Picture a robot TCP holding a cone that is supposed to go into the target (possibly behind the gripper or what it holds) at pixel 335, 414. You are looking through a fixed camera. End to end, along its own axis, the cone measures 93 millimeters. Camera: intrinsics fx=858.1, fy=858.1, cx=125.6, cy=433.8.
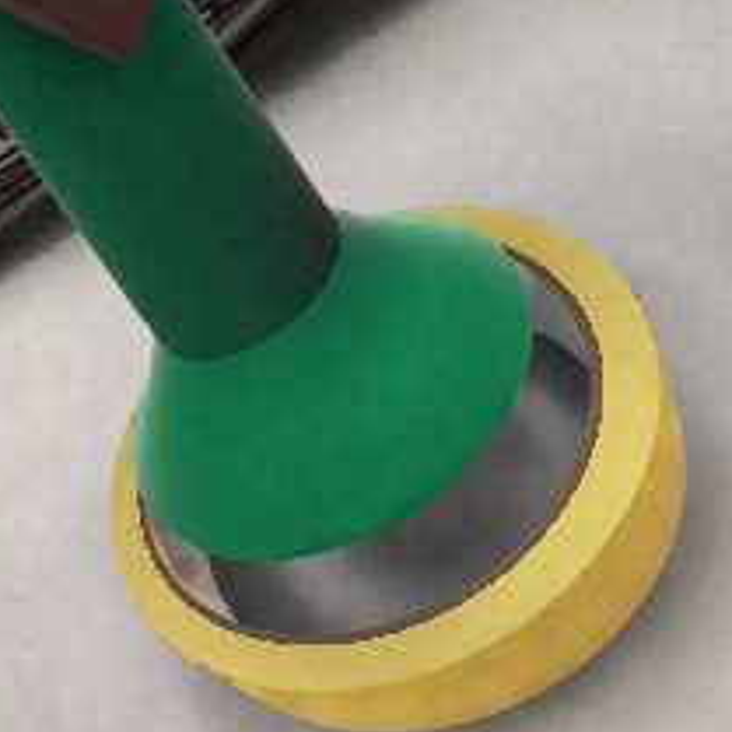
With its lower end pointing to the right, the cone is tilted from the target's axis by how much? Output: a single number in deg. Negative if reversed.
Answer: -1.9

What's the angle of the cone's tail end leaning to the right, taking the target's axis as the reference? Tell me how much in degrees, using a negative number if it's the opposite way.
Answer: +1.9

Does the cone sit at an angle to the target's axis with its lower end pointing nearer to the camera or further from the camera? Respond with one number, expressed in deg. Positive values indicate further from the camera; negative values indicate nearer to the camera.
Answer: -1.7

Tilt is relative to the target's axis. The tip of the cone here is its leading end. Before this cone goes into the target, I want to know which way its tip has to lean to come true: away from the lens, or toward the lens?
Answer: Away from the lens

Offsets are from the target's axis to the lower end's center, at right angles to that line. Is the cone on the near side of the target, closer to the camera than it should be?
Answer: No

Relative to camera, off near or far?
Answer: Far
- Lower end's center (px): [311, 377]
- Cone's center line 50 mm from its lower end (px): [144, 146]
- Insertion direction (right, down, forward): [0.59, 0.54, 0.61]
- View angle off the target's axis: 44.4°
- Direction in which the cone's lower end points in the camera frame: [0.57, 0.57, 0.59]
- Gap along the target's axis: 5.7 mm
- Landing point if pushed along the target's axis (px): [326, 396]
